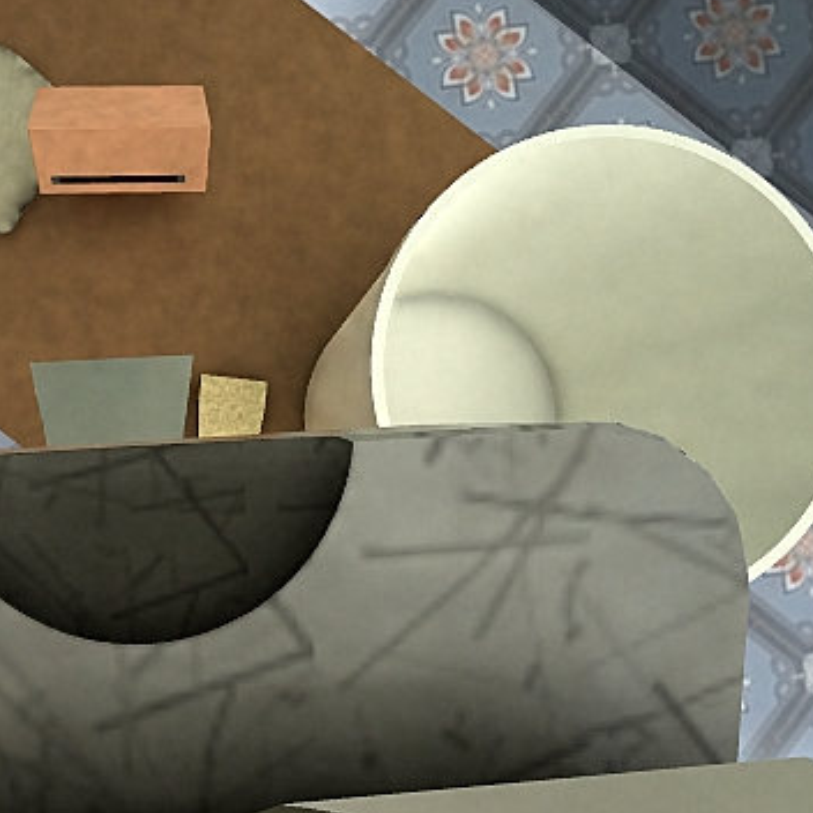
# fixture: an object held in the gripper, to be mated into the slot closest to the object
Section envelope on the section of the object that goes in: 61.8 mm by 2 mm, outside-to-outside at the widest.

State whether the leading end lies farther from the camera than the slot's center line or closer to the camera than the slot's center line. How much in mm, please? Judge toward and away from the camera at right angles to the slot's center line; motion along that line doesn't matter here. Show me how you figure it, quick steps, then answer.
Leading end at (112, 359), slot at (118, 179)
Gap along the axis ≈ 137.3 mm
Pushed straight in, it lands at (118, 180)
Its miss has a component of 1.2 px farther from the camera
Scale that way ≈ 1.99 px/mm
Offset = 1.2 / 1.99 = 0.6 mm
Answer: farther, 0.6 mm
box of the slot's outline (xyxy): [58, 175, 177, 183]
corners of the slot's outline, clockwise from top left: (58, 176), (177, 175), (177, 182), (59, 183)
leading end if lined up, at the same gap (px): (112, 358)
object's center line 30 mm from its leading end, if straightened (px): (110, 420)
